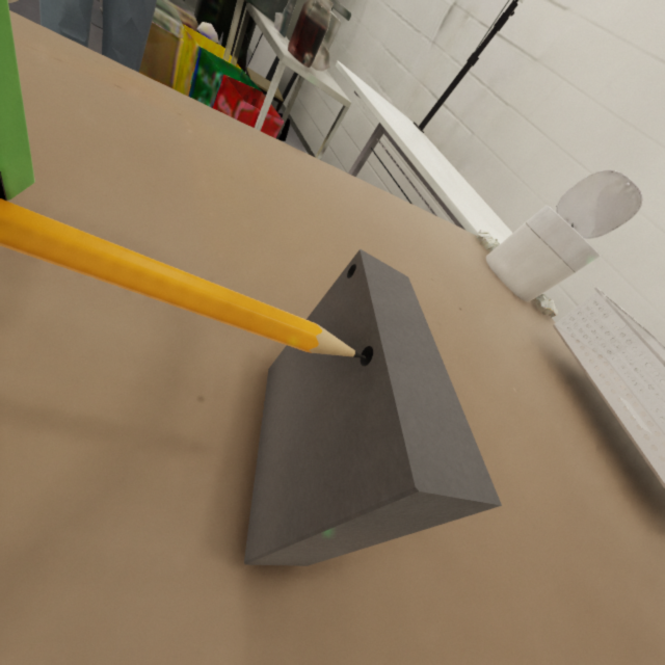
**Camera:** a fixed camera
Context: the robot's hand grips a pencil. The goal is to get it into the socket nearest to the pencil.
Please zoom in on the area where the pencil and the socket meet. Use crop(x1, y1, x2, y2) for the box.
crop(270, 290, 420, 440)
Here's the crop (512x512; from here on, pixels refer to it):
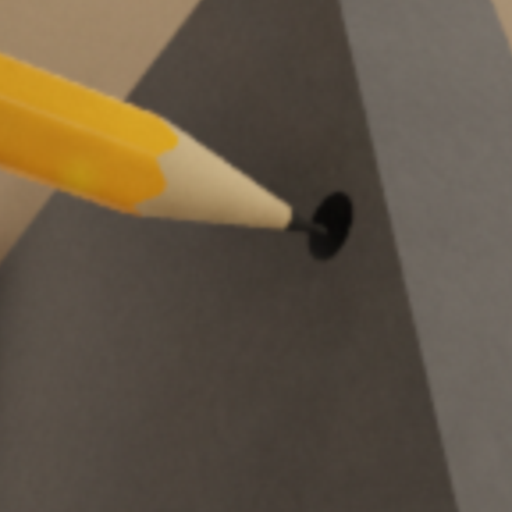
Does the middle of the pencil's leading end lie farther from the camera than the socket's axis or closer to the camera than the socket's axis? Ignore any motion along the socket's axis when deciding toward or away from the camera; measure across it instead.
closer
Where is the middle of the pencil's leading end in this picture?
[327, 233]
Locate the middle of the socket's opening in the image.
[329, 226]
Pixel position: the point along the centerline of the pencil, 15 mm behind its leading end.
[155, 170]
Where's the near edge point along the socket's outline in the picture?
[348, 233]
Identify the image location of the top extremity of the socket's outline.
[342, 192]
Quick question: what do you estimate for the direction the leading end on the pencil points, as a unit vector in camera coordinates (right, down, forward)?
[0.85, 0.34, 0.40]
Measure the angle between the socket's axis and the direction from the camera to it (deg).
58
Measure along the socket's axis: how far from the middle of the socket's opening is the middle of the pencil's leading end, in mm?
3 mm
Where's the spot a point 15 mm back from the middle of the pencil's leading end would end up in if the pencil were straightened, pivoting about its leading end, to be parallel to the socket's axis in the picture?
[158, 167]
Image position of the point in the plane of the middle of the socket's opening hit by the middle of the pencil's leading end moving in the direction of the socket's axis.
[354, 244]
